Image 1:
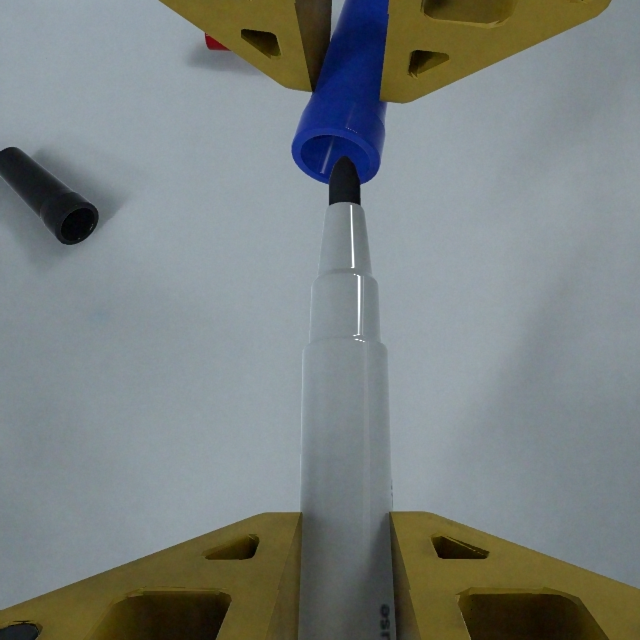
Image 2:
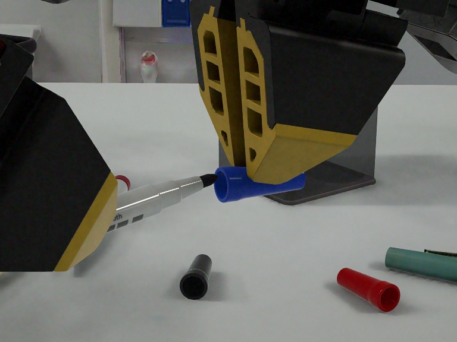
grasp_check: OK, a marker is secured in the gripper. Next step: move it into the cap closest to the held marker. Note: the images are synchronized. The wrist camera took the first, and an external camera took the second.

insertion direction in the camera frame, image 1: [0.21, -0.88, 0.43]
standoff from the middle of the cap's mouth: 2.7 mm
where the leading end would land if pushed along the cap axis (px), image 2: (223, 175)
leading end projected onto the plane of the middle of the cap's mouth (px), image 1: (347, 142)
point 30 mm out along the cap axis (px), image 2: (148, 192)

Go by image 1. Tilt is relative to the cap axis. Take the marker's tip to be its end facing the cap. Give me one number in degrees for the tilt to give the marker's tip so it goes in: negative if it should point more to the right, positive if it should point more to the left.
-12.4°

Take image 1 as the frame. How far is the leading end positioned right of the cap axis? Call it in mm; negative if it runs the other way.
1.3

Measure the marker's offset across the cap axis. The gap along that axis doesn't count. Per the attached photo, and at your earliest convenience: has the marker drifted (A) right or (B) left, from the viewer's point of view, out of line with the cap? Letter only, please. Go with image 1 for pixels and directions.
A
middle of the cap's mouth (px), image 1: (334, 159)
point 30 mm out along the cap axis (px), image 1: (291, 333)
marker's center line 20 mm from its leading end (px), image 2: (174, 191)
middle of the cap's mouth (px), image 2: (220, 184)

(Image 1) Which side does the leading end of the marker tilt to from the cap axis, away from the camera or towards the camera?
towards

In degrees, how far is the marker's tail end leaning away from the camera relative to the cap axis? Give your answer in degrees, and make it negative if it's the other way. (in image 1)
6.4
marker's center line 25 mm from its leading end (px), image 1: (345, 320)
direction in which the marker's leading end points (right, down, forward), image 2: [0.79, -0.28, 0.54]
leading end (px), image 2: (217, 176)
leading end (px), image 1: (344, 157)

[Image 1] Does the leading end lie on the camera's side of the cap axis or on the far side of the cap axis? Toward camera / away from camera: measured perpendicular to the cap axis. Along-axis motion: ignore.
camera's side

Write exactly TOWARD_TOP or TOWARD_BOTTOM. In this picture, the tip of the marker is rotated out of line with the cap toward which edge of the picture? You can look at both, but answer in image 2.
TOWARD_TOP

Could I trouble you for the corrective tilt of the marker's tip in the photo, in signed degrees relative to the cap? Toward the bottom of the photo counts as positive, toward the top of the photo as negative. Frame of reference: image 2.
+11.6°

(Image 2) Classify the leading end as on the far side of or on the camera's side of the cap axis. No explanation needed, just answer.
camera's side
